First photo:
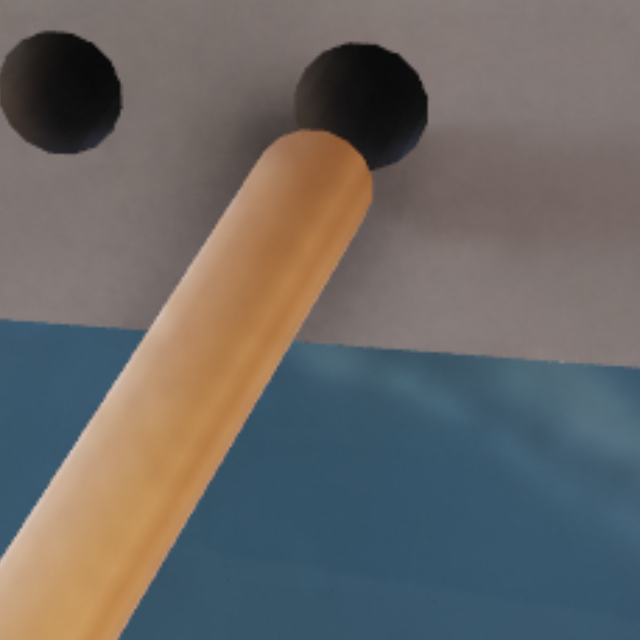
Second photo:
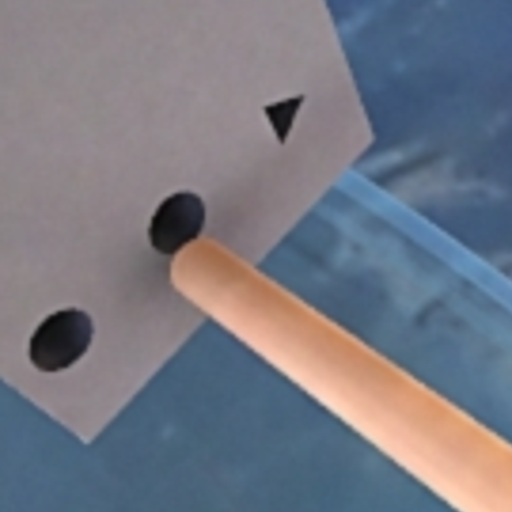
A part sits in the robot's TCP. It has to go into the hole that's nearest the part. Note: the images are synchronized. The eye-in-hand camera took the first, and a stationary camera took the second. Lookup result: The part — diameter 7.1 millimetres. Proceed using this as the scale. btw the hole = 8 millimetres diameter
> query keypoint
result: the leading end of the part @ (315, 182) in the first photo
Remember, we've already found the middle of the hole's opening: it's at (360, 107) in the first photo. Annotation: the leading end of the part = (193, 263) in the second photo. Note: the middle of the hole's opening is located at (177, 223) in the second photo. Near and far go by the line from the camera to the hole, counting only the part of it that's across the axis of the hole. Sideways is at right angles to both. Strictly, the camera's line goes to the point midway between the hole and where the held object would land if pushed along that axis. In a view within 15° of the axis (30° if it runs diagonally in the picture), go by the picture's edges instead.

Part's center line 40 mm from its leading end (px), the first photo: (112, 512)
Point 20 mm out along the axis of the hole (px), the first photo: (274, 252)
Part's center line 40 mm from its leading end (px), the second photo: (474, 470)
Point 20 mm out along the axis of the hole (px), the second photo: (294, 301)
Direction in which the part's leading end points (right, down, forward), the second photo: [-0.64, -0.42, 0.64]
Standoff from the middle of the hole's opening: 2.7 mm
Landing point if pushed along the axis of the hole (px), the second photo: (179, 253)
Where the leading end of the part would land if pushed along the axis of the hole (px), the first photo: (326, 163)

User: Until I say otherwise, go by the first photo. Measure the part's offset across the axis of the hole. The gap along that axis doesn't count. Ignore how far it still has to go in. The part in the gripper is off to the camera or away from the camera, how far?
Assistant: Away from the camera, 4.2 mm.

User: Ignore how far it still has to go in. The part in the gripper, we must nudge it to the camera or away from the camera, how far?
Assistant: To the camera, 4.2 mm.

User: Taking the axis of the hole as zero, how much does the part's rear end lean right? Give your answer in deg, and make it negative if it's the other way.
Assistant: -0.5

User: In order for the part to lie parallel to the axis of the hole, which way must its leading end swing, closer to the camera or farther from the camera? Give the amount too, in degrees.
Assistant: Farther, 0.6 degrees

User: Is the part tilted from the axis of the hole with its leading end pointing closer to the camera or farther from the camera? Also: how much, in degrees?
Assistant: Closer, 0.6 degrees
